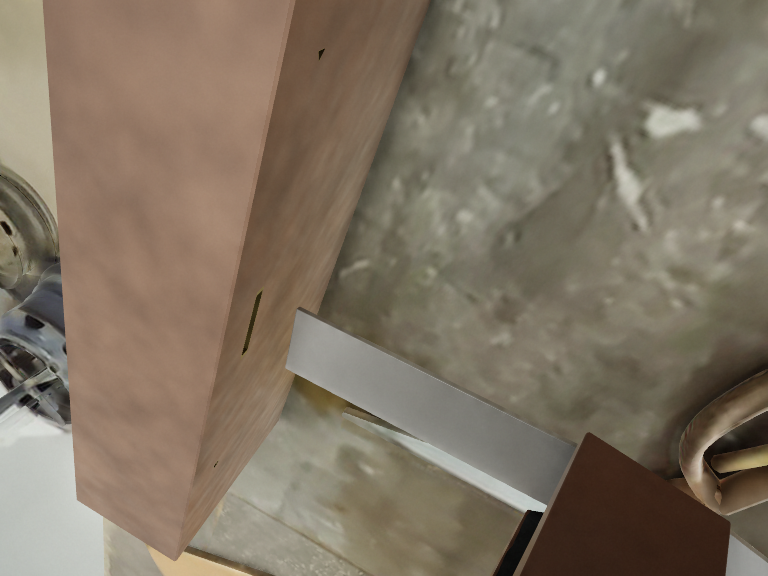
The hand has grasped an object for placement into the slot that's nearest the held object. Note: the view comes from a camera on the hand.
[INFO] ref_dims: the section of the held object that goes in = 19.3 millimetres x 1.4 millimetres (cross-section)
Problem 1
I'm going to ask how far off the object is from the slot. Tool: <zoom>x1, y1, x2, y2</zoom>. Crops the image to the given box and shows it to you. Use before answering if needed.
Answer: <zoom>210, 156, 630, 576</zoom>
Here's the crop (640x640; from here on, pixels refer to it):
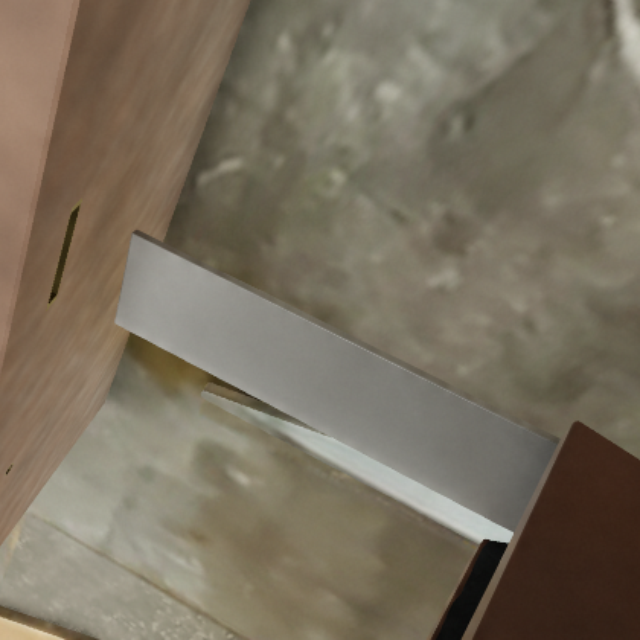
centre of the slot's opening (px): (63, 256)
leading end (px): (123, 276)
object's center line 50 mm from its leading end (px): (423, 436)
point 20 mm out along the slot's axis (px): (180, 324)
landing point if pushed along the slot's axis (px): (78, 250)

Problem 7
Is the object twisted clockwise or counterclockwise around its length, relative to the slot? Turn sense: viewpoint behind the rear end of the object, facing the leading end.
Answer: clockwise

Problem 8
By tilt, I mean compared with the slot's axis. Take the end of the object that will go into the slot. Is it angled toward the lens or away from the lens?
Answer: Away from the lens

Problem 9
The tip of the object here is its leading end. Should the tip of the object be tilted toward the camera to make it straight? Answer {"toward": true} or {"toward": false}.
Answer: {"toward": true}

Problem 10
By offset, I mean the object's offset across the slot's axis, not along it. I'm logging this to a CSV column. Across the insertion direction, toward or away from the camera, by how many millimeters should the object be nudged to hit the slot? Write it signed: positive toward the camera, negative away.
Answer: 5

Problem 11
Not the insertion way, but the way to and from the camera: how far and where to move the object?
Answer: 5 mm closer to the camera

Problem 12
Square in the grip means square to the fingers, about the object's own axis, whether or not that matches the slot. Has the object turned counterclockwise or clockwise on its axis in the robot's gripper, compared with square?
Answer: clockwise

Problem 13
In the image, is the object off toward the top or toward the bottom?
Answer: Top

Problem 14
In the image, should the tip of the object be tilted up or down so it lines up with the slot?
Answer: up
